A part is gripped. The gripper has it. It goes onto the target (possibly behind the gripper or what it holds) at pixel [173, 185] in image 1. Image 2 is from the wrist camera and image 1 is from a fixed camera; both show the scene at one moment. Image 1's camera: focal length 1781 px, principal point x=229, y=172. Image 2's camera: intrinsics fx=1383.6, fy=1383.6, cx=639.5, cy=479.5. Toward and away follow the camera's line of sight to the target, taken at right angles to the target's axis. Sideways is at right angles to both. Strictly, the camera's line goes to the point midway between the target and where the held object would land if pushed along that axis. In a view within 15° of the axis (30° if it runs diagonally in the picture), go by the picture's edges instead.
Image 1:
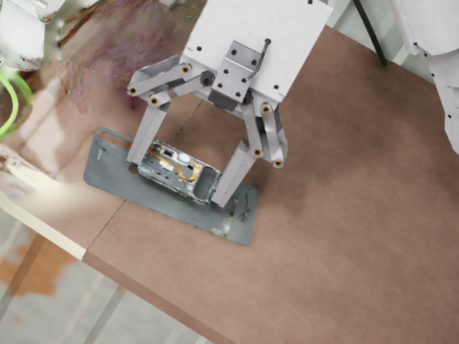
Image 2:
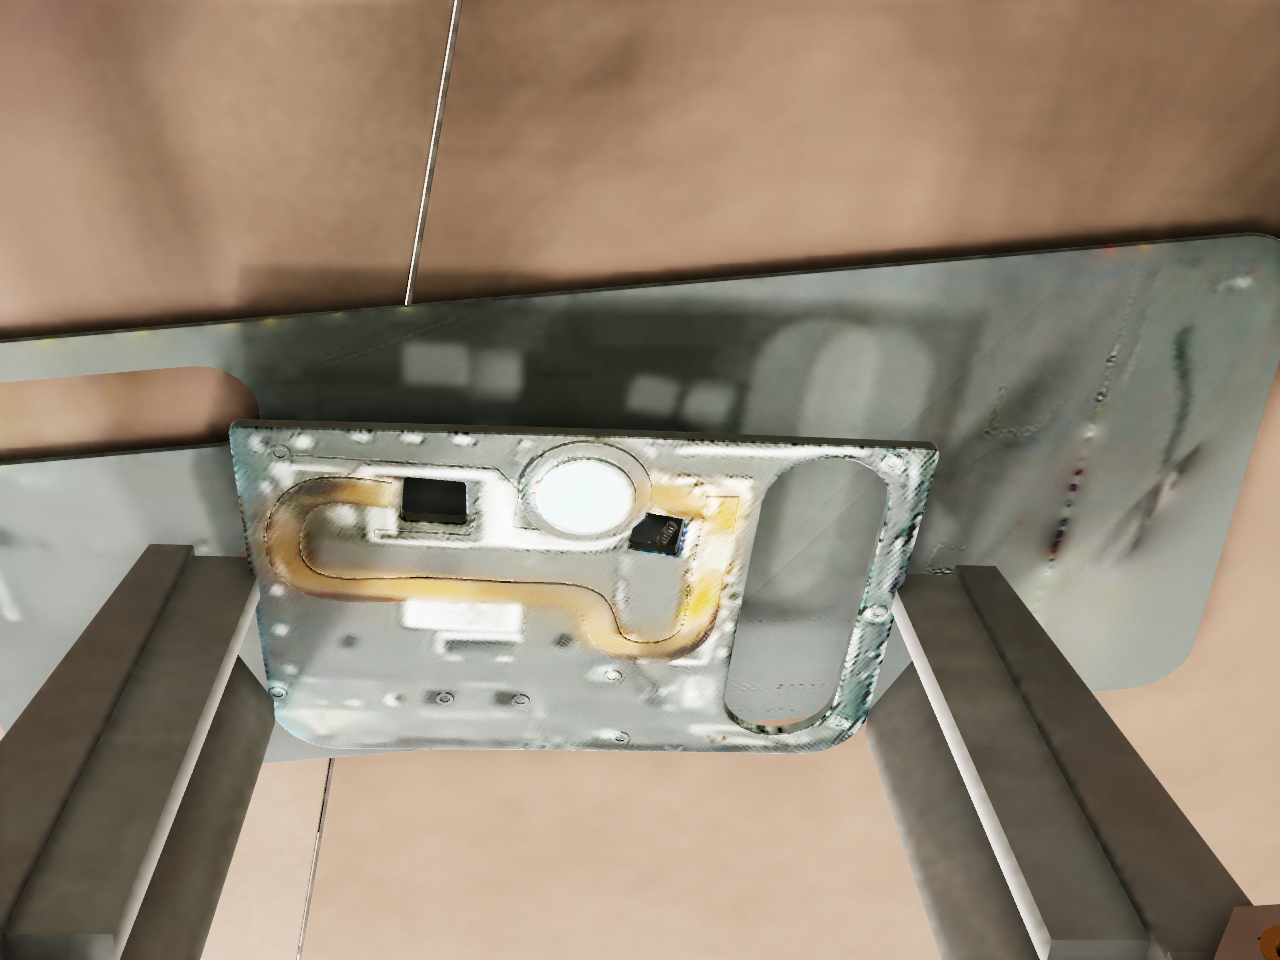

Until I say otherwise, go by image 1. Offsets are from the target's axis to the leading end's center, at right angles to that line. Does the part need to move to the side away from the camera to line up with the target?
No

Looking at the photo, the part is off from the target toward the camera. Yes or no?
No

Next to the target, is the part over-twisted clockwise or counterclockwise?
clockwise

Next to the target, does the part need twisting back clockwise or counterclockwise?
counterclockwise

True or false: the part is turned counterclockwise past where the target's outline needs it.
False
